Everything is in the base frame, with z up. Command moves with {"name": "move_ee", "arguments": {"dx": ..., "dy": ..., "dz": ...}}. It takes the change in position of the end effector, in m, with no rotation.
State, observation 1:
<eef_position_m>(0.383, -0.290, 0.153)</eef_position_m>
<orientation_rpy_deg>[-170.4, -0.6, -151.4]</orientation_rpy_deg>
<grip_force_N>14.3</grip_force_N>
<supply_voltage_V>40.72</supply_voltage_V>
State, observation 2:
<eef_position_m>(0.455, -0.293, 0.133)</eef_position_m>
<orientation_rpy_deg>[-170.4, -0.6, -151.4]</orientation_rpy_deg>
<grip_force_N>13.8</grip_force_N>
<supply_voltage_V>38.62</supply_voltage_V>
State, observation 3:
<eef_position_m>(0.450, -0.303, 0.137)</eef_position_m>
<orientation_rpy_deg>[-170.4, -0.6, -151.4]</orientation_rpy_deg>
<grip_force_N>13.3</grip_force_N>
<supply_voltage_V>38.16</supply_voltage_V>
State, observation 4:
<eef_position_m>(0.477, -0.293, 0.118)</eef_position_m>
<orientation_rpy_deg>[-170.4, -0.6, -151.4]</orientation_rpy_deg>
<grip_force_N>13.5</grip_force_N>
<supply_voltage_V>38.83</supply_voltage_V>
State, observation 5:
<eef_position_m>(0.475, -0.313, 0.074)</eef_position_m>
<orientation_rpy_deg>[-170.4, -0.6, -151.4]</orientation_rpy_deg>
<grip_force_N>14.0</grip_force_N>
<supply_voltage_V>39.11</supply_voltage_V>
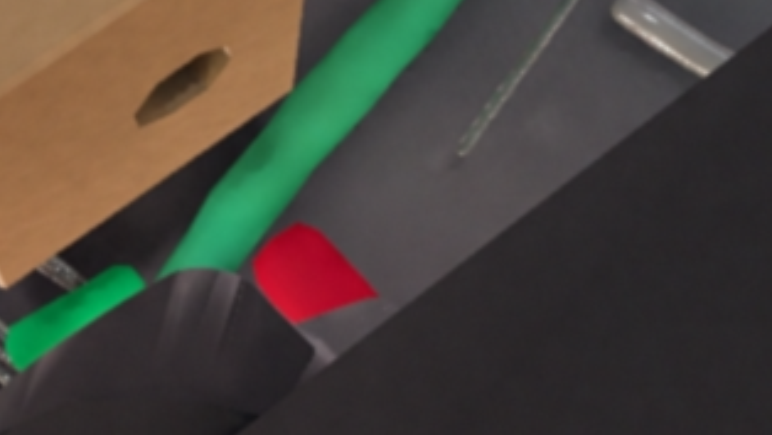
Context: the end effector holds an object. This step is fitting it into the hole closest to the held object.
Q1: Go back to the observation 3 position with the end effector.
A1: {"name": "move_ee", "arguments": {"dx": -0.025, "dy": 0.010, "dz": 0.063}}
